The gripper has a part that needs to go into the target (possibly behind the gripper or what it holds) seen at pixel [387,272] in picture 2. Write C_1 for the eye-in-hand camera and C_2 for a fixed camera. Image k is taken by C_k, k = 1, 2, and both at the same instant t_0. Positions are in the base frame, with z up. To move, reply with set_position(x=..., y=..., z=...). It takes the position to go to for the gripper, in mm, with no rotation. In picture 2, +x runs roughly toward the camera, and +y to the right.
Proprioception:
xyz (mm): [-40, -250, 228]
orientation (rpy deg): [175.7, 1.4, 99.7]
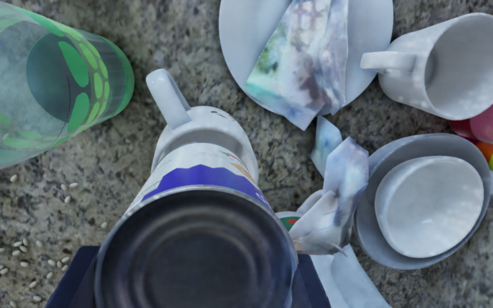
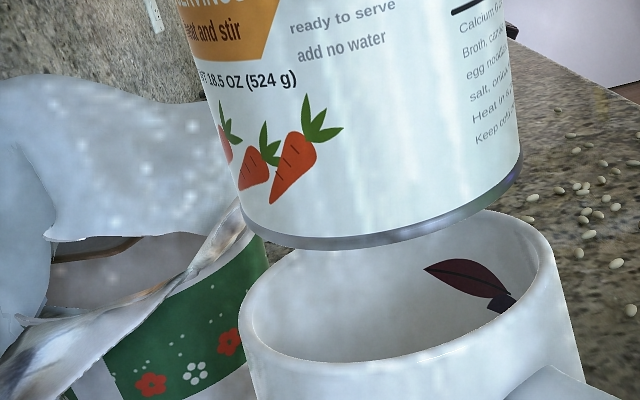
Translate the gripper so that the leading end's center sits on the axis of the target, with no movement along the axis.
set_position(x=-39, y=-254, z=228)

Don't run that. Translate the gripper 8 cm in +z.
set_position(x=-40, y=-250, z=308)
